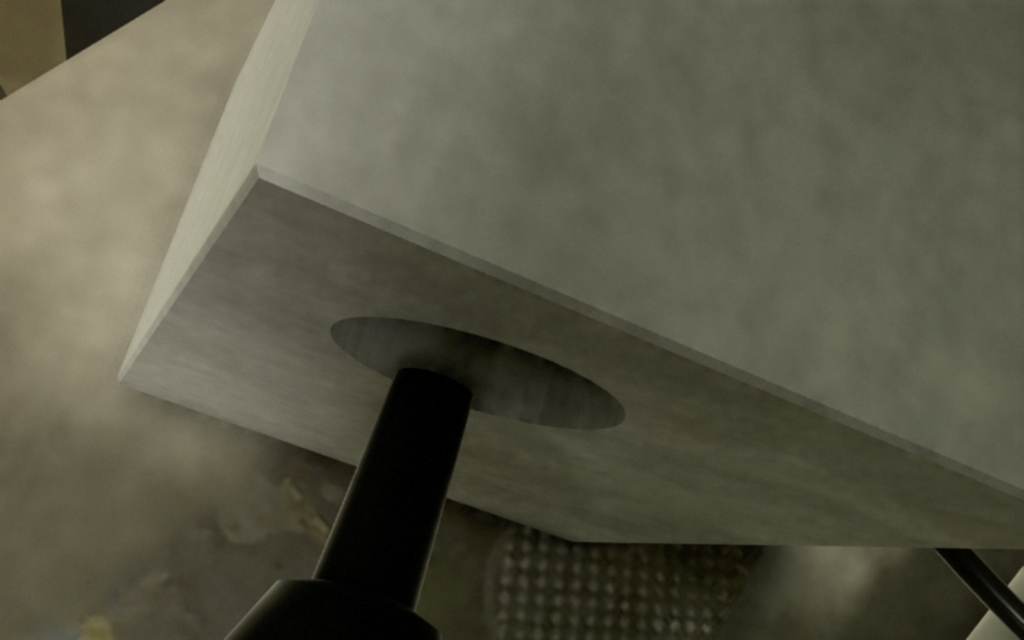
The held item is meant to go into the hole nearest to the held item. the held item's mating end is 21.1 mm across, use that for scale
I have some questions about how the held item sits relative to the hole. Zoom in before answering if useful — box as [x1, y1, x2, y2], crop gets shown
[90, 60, 670, 640]
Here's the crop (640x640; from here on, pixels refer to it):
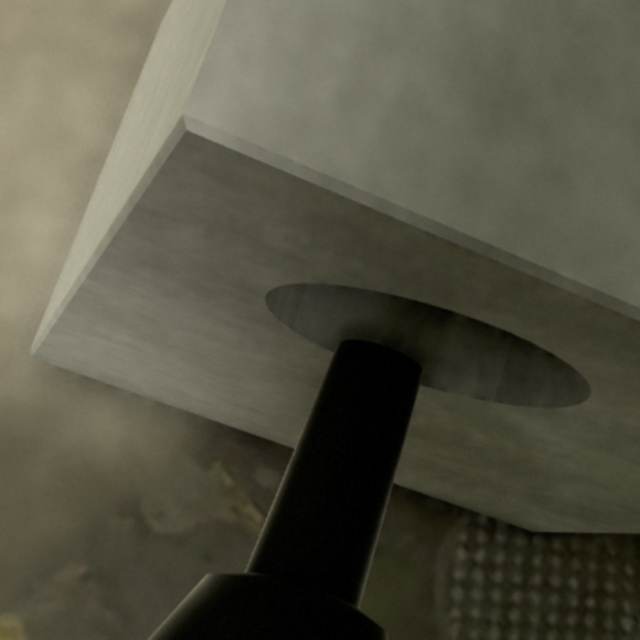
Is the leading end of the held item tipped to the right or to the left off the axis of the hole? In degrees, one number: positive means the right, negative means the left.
+1.1
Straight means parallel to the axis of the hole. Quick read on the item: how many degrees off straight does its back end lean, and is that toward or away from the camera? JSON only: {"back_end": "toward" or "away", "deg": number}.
{"back_end": "toward", "deg": 6.2}
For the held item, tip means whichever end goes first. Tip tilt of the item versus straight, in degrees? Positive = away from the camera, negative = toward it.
+6.2°
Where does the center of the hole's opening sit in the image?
(427, 350)
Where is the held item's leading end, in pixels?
(379, 360)
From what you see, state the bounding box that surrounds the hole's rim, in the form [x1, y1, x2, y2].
[265, 283, 590, 407]
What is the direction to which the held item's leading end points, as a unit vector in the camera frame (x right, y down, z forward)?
[0.28, -0.88, 0.39]
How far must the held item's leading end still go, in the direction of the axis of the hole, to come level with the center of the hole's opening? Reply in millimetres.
1.8 mm
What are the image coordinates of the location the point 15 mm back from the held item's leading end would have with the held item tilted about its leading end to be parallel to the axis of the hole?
(322, 544)
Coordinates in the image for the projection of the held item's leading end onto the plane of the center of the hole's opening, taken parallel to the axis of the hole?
(386, 339)
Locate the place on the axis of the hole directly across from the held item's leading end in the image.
(420, 371)
